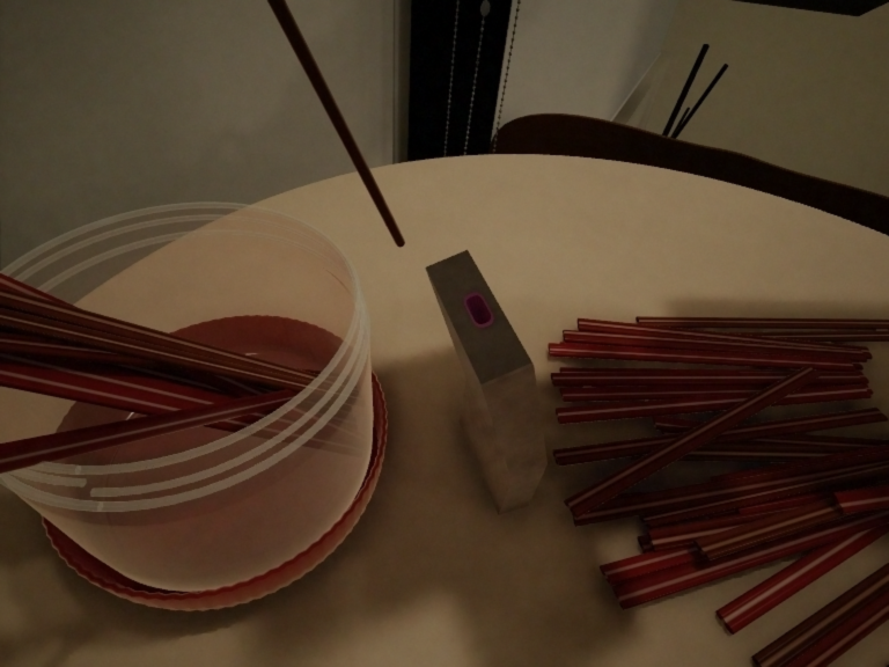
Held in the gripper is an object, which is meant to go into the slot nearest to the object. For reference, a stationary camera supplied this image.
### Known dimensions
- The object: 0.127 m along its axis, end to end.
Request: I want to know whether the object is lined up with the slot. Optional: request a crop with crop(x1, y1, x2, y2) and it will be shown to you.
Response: crop(250, 110, 530, 390)
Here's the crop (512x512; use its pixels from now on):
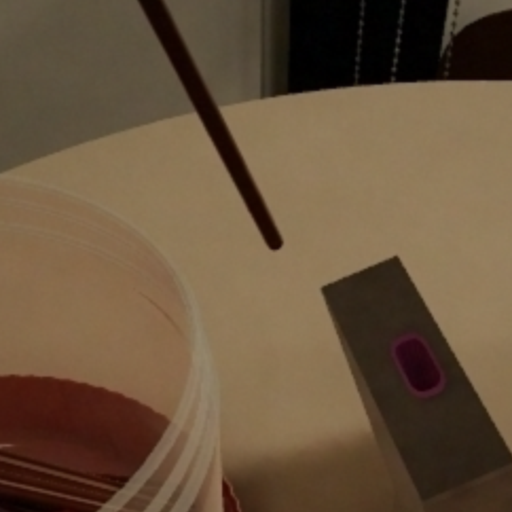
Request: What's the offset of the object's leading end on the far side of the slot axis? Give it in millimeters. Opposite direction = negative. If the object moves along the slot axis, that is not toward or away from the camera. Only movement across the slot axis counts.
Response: 3.9
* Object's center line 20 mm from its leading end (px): [176, 50]
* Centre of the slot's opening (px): [417, 364]
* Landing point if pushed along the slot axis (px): [325, 368]
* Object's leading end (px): [269, 230]
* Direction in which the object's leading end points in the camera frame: [0.29, 0.55, 0.78]
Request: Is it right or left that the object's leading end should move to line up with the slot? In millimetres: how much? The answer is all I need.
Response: Right, 10.1 mm
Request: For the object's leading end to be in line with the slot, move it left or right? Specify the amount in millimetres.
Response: Right, 10.1 mm
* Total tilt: 4°
